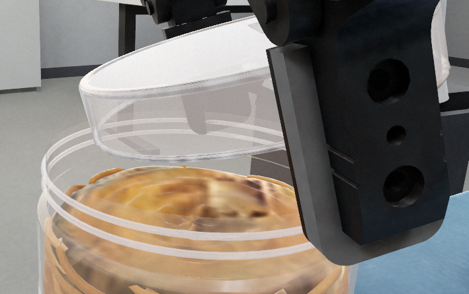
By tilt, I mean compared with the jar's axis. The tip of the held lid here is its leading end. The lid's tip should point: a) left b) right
a
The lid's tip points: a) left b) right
b
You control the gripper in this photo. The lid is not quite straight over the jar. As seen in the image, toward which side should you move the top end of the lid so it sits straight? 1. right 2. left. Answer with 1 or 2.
1
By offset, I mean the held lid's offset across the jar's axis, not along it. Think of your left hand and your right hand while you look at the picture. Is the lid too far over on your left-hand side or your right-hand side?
It's too far over on the right-hand side.
